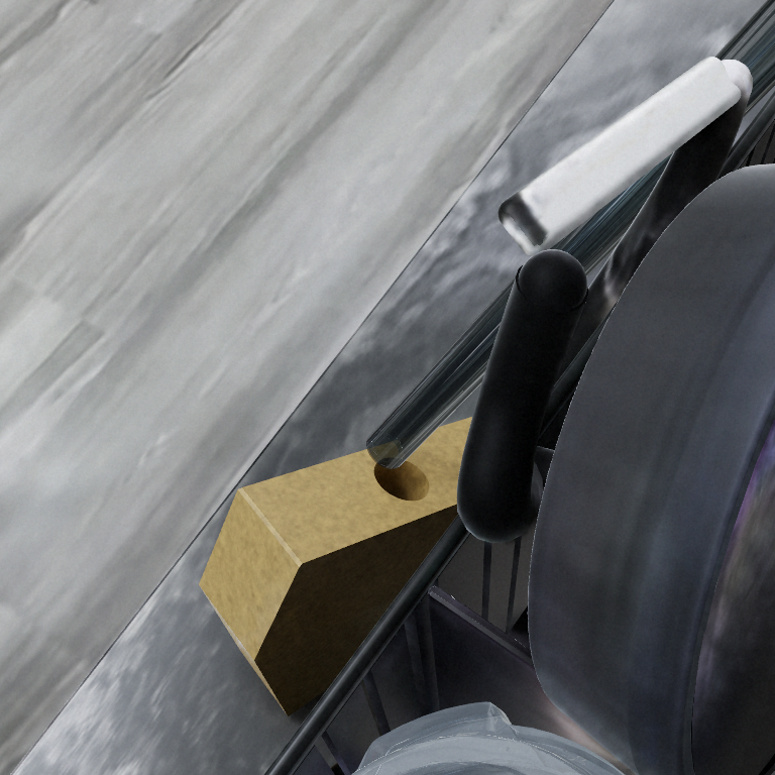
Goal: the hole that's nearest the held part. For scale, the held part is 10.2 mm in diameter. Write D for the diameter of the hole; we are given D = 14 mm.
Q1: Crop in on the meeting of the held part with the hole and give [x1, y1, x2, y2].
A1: [290, 300, 510, 520]
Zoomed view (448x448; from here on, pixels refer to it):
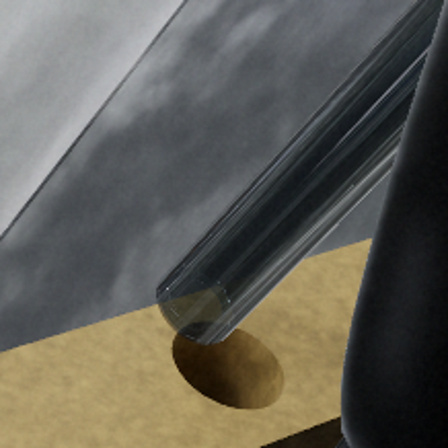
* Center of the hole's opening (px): (228, 364)
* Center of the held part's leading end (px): (195, 306)
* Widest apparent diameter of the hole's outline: 121 px
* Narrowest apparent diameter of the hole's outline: 76 px
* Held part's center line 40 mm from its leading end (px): (381, 109)
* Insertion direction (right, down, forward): [-0.36, 0.74, 0.57]
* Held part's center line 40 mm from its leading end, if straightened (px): (331, 38)
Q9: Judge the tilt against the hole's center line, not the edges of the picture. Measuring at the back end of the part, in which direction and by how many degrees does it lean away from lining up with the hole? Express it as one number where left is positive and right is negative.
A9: -12°
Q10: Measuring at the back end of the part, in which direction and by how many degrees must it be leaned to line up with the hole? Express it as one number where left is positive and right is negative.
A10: +12°
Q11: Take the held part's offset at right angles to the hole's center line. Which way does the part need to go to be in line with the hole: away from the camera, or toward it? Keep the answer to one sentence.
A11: It needs to go toward the camera.
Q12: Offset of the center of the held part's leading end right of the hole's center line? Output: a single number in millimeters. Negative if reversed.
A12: -7
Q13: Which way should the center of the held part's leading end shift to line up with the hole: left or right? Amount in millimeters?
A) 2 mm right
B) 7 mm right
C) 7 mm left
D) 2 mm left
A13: B
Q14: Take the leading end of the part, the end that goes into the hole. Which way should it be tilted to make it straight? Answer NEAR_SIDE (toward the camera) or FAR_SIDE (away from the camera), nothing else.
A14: NEAR_SIDE
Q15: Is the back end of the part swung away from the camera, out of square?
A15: No
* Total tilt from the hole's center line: 15°
